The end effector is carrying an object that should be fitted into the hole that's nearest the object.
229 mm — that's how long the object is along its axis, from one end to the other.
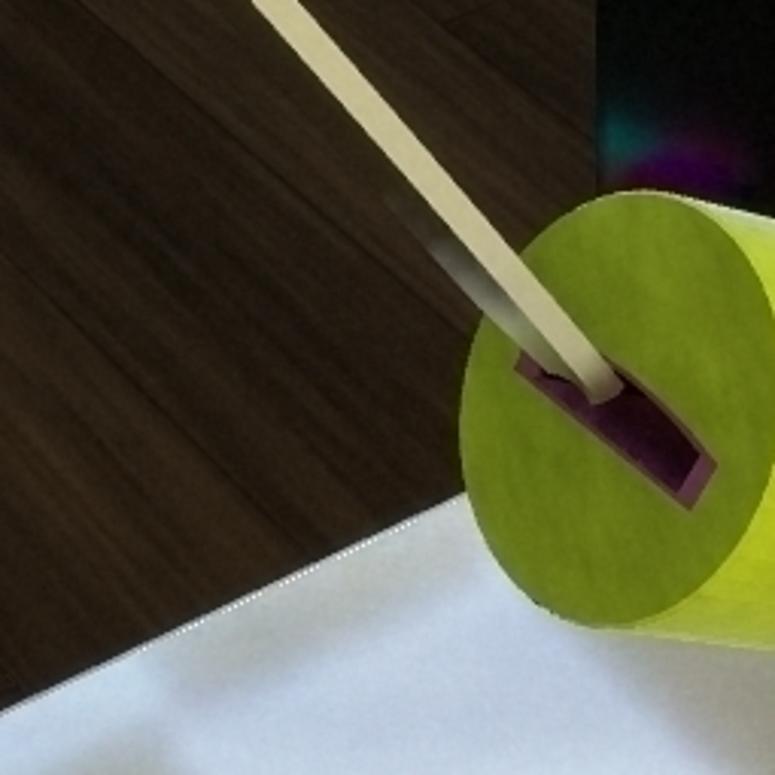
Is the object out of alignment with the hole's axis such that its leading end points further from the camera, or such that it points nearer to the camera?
Further
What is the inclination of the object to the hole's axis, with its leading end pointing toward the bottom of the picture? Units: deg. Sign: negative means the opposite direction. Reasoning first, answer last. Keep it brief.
Leading end at (586, 379)
30 mm back along its center line: (410, 175)
If it were straight, that would be at (302, 325)
The difference has a component of 166.4 px toward the top of the picture
At about 14.15 px/mm, that's 166.4 / 14.15 = 11.8 mm
Its back end leans asin(11.8 / 30) = 23° that way, so its leading end points toward the bottom of the picture
Answer: 23
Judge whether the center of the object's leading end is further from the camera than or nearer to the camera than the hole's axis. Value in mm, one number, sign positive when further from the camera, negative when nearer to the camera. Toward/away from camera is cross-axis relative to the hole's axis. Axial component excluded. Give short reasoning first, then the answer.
Leading end at (586, 379), hole at (615, 406)
Gap along the axis ≈ 4.3 mm
Pushed straight in, it lands at (623, 386)
Its miss has a component of 4.6 px nearer to the camera
Scale that way ≈ 9.62 px/mm
Offset = 4.6 / 9.62 = 0.5 mm
Answer: -0.5
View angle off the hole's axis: 42°
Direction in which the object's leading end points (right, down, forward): [0.46, 0.56, 0.69]
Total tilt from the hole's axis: 25°
